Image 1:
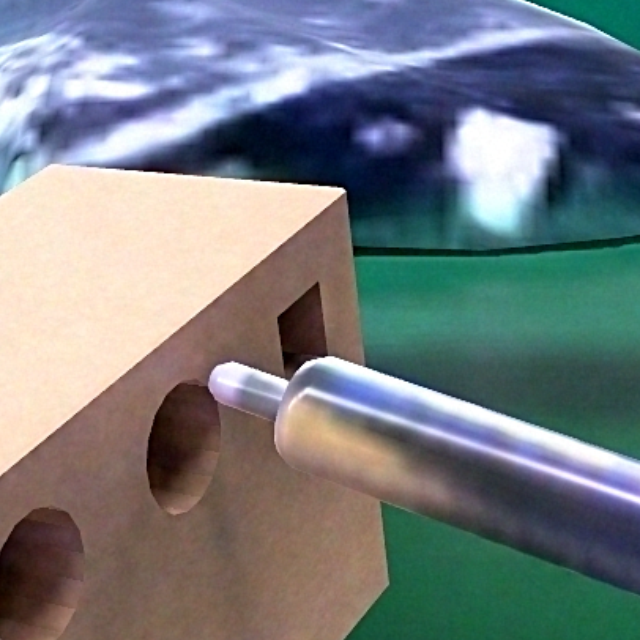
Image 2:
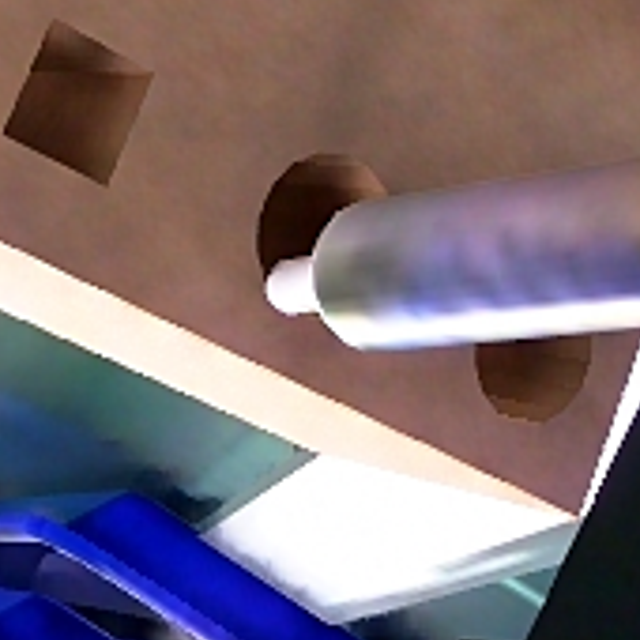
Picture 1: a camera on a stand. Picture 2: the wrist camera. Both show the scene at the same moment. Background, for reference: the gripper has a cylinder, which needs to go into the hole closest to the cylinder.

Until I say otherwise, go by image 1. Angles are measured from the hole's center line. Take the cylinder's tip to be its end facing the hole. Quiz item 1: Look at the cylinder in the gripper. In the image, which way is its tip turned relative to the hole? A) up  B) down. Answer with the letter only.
A
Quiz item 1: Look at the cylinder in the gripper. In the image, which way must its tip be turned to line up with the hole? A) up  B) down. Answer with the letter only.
B
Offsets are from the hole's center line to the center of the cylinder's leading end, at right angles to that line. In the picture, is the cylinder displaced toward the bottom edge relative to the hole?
No
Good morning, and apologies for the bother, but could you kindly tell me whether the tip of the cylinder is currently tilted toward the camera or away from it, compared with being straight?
Toward
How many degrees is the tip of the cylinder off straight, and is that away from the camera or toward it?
5°, toward the camera
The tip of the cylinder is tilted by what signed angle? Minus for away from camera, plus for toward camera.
+5°
